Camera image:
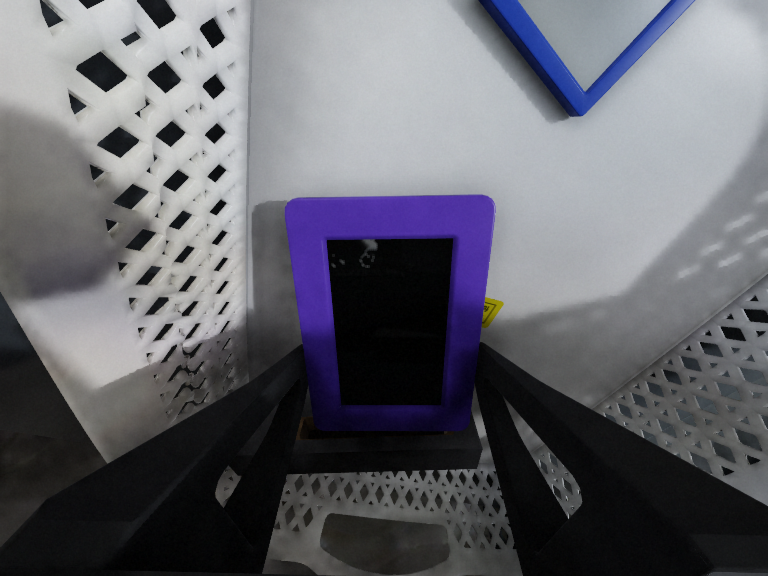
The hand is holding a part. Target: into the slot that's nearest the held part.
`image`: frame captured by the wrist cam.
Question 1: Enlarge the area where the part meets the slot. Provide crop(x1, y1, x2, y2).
crop(180, 80, 580, 480)
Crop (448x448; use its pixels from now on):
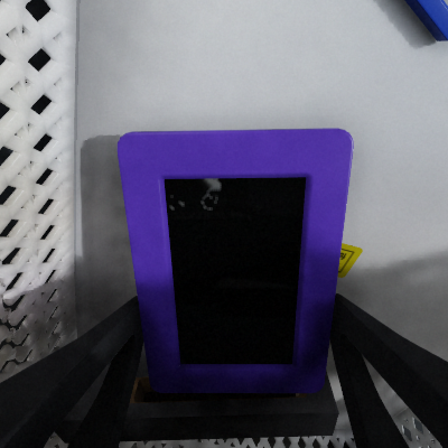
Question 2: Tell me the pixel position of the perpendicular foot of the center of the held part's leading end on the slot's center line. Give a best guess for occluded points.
(213, 372)
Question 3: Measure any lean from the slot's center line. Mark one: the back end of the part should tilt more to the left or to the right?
left
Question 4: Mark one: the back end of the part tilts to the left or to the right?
right
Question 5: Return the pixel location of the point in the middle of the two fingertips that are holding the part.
(235, 306)
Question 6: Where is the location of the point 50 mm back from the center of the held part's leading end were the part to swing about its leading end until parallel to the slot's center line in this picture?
(227, 308)
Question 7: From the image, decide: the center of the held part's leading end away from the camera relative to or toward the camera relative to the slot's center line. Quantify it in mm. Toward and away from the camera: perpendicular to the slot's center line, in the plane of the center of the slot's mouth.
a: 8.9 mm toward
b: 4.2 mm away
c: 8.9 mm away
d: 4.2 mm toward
a
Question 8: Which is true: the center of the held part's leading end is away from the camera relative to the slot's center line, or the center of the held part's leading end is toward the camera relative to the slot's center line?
Toward
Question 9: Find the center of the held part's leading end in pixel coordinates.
(236, 387)
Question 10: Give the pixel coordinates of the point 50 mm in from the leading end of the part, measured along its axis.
(235, 286)
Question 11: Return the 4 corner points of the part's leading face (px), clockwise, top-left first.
(158, 380), (315, 380), (319, 394), (154, 394)
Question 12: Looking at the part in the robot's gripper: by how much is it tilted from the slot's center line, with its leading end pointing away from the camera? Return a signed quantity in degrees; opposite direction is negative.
-13.4
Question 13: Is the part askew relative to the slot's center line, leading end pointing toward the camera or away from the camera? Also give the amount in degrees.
Toward, 13.4°
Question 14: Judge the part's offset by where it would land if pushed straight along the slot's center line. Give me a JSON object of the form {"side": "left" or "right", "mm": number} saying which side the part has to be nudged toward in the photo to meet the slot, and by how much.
{"side": "left", "mm": 9.2}
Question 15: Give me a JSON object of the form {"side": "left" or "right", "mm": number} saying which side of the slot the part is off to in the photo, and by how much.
{"side": "right", "mm": 9.2}
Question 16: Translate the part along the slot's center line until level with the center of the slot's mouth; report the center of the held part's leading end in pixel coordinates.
(238, 402)
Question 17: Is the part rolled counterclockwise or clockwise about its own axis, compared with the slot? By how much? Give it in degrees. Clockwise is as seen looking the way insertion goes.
0.0°
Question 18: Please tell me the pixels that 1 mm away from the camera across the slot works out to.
2.1
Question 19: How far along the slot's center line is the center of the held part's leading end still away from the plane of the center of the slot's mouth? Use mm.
12.4 mm
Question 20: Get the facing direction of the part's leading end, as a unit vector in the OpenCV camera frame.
[0.02, 0.94, 0.33]
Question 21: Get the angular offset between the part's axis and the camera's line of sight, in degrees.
42.1°
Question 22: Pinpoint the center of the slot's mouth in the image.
(216, 386)
